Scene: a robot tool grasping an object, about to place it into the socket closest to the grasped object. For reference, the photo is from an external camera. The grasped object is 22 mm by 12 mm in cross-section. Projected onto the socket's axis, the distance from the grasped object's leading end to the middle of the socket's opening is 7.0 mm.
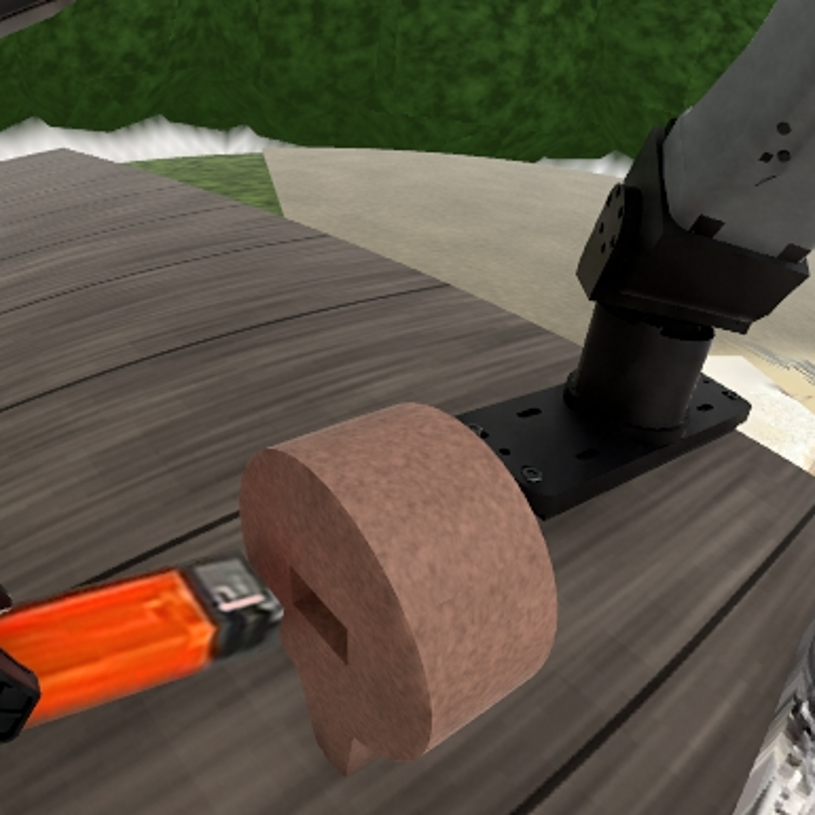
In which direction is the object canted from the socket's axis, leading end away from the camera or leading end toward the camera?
away
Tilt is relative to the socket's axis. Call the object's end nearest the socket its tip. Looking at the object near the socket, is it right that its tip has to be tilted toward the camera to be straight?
Yes
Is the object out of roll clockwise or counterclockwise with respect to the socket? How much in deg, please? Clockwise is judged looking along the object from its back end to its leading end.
clockwise, 1°
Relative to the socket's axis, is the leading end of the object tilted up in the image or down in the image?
down
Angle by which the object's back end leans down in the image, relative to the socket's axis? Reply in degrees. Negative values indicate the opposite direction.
-9
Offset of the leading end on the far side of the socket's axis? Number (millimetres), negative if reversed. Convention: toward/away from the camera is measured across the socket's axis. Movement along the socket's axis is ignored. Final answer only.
13.3
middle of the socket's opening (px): (318, 615)
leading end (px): (257, 596)
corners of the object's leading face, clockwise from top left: (239, 548), (283, 608), (277, 646), (234, 586)
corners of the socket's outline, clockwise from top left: (289, 564), (347, 629), (348, 667), (292, 602)
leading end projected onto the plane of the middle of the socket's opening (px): (282, 584)
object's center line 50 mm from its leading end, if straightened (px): (66, 692)
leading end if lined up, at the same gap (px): (291, 629)
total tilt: 13°
